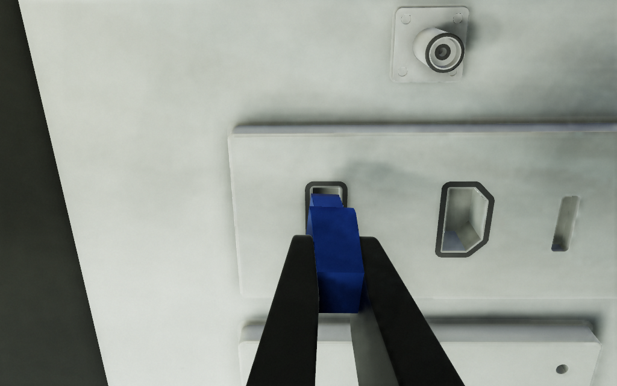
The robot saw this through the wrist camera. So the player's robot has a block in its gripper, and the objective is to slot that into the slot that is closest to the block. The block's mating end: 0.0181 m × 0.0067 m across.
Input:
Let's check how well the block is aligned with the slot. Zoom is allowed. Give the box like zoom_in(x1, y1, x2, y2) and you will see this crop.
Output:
zoom_in(250, 70, 510, 330)
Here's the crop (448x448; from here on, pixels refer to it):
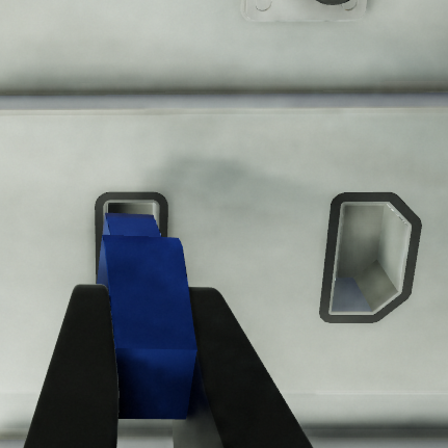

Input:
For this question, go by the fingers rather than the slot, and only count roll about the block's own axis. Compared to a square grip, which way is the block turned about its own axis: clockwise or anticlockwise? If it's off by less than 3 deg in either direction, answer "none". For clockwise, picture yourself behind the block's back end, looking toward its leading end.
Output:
none

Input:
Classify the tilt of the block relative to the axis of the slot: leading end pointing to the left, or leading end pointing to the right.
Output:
left

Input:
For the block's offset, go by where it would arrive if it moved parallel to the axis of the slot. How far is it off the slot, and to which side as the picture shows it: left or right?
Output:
1.4 mm to the left

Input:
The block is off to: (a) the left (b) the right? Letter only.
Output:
a

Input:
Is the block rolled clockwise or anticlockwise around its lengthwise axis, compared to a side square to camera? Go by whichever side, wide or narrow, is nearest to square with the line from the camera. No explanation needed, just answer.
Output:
clockwise

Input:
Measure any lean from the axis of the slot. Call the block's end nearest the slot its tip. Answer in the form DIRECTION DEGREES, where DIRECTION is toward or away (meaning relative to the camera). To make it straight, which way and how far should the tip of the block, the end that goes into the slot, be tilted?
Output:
away 2

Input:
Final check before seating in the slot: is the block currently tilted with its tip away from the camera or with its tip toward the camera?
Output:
It is tilted with its tip 2° toward the camera.

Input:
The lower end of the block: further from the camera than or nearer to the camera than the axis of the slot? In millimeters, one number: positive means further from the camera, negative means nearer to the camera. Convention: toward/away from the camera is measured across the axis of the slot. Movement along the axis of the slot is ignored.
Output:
-4.9

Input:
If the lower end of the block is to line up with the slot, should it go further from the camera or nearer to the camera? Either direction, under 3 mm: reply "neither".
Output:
further

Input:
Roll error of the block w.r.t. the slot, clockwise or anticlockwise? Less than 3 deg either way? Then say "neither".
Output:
clockwise

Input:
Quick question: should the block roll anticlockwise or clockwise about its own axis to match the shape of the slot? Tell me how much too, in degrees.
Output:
6 deg anticlockwise

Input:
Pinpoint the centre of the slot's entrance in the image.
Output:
(131, 260)

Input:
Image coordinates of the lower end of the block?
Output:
(122, 272)

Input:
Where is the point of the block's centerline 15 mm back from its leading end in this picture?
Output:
(137, 332)

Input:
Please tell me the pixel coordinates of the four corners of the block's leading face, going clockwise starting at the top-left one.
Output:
(104, 212), (153, 214), (138, 327), (92, 326)

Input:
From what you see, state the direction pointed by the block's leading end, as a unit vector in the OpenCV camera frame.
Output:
[-0.11, -0.42, 0.90]

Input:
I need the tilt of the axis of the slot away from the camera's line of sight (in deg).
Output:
27

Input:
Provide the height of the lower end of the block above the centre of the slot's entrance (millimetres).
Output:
13.3

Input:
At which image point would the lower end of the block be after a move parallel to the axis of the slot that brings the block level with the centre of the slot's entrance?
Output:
(121, 232)

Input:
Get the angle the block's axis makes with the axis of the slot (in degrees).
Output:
7
